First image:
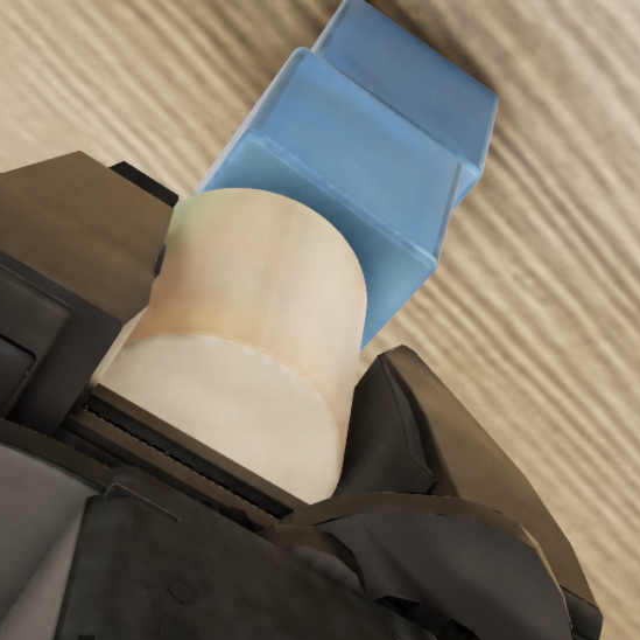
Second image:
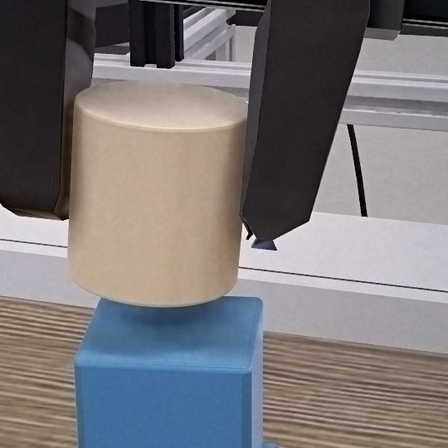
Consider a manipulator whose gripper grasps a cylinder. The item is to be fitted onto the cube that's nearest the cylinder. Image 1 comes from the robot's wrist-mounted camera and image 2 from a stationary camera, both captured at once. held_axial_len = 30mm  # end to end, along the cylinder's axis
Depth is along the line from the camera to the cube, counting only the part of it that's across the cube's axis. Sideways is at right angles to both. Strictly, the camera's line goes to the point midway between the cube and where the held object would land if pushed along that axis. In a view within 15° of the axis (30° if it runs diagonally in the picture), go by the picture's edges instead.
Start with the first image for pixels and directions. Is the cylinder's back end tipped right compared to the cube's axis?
yes
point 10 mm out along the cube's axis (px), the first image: [264, 315]
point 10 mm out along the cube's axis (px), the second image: [170, 272]
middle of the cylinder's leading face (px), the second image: [151, 274]
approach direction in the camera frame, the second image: [0.03, 0.92, 0.39]
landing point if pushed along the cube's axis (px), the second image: [153, 323]
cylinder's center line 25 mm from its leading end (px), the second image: [161, 131]
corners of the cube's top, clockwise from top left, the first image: [248, 125], [443, 267], [314, 405], [135, 280]
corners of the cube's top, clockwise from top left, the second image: [101, 289], [264, 294], [251, 368], [69, 360]
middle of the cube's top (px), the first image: [283, 274]
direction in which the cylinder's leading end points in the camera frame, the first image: [0.13, -0.57, 0.81]
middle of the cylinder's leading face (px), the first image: [249, 291]
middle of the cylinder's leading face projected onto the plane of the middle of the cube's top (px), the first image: [266, 254]
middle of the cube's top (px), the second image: [171, 326]

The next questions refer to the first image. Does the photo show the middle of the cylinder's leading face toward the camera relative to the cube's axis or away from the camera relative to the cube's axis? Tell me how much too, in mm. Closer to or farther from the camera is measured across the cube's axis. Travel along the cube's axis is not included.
toward, 1.6 mm

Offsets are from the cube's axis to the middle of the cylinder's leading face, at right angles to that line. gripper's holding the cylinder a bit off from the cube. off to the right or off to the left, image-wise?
to the left

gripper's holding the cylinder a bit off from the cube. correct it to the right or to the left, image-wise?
to the right

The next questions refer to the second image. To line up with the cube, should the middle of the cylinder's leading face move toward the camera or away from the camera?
toward

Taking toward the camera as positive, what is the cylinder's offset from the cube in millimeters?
-1.5 mm
